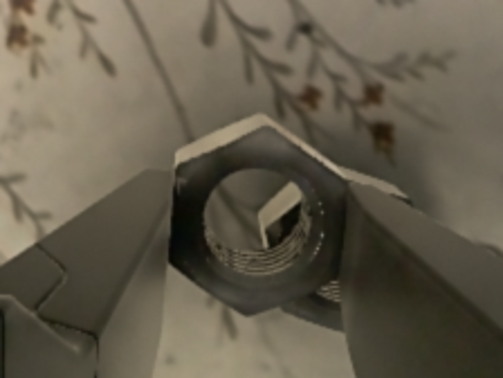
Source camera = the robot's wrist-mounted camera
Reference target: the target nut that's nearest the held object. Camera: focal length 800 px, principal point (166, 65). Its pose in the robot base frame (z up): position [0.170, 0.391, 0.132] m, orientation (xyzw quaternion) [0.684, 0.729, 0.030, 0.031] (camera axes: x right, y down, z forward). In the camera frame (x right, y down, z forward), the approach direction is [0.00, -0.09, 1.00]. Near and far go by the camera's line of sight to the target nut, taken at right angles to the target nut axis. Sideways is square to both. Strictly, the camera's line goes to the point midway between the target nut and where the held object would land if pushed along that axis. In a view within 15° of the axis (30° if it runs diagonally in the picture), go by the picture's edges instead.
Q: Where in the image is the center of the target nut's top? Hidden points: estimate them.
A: (347, 258)
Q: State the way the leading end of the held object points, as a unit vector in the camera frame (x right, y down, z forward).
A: [0.02, -0.10, 0.99]
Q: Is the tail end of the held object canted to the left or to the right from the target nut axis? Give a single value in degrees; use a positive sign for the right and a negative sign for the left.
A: -1
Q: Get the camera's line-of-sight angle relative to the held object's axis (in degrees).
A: 16°
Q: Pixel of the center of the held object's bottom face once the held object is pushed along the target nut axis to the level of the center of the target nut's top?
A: (247, 192)
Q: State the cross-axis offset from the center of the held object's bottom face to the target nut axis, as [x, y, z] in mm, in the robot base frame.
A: [9.1, 15.9, 0.0]
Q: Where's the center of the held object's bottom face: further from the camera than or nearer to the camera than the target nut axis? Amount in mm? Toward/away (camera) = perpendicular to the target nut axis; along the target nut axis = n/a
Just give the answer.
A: nearer, 16.3 mm
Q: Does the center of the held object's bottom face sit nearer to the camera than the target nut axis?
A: yes
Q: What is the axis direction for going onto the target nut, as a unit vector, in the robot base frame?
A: [0.00, 0.00, -1.00]
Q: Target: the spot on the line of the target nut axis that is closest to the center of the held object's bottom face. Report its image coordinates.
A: (353, 268)
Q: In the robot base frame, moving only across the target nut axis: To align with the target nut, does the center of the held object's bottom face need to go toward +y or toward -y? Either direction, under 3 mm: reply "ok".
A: +y
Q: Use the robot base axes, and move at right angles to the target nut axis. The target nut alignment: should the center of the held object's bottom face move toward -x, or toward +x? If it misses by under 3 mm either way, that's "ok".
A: +x
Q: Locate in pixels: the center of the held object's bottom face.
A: (250, 200)
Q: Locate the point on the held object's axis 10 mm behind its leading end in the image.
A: (256, 220)
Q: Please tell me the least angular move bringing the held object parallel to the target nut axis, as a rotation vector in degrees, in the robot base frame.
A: [-1, -1, 0]
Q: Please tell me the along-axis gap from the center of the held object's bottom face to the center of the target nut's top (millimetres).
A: 4.4 mm
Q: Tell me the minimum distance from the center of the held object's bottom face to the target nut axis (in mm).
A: 18.3 mm
